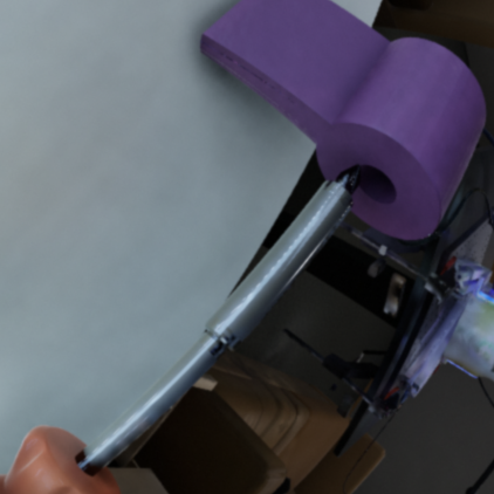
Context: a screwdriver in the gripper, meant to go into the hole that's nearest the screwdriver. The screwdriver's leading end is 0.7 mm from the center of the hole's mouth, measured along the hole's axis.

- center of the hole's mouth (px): (375, 184)
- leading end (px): (359, 165)
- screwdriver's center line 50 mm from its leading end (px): (244, 310)
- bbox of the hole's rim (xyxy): [355, 164, 396, 204]
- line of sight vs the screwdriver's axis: 55 degrees
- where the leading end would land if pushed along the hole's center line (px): (360, 163)
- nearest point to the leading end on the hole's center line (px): (374, 186)
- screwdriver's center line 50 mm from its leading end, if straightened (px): (243, 309)
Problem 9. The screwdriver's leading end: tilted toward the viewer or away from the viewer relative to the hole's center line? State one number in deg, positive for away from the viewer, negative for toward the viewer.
0
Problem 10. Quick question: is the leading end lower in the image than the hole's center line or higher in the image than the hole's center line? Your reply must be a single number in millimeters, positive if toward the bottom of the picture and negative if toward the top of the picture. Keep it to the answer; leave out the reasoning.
-7
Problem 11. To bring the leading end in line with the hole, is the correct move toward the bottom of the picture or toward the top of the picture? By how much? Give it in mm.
down, 7 mm
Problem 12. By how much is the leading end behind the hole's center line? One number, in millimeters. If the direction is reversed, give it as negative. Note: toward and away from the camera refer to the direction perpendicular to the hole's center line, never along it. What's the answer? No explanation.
-3
